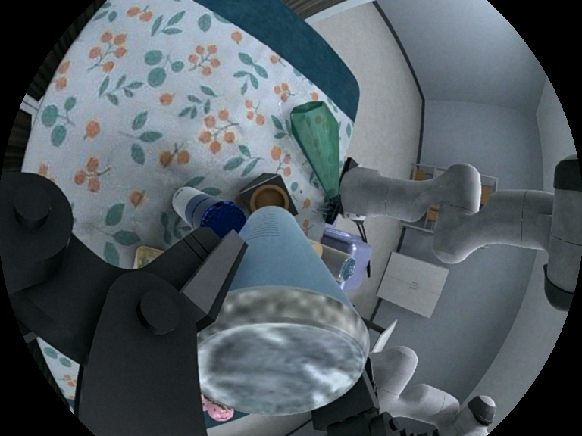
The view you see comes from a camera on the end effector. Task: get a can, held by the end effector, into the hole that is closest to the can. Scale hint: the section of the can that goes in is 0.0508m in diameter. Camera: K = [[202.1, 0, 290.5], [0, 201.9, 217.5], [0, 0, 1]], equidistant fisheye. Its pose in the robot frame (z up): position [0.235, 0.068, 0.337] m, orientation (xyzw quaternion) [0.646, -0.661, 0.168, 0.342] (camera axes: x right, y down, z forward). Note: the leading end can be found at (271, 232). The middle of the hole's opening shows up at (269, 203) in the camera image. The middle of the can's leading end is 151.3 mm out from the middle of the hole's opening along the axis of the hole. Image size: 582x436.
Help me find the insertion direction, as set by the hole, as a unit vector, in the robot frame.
[0.00, -0.58, -0.81]
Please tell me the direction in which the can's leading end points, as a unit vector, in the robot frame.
[-0.05, -0.60, -0.80]
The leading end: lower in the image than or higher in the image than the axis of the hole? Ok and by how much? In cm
Lower, 0.06 cm
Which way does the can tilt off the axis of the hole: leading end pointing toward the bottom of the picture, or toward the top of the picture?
Down
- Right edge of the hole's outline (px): (285, 203)
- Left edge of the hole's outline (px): (253, 204)
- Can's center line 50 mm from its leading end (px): (271, 252)
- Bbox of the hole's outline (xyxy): [253, 188, 285, 219]
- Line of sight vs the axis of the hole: 10.0°
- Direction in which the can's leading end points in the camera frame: [-0.10, -0.19, 0.98]
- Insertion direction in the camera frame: [-0.11, -0.24, 0.96]
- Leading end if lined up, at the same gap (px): (271, 232)
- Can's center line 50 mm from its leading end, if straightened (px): (273, 255)
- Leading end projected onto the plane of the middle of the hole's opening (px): (269, 204)
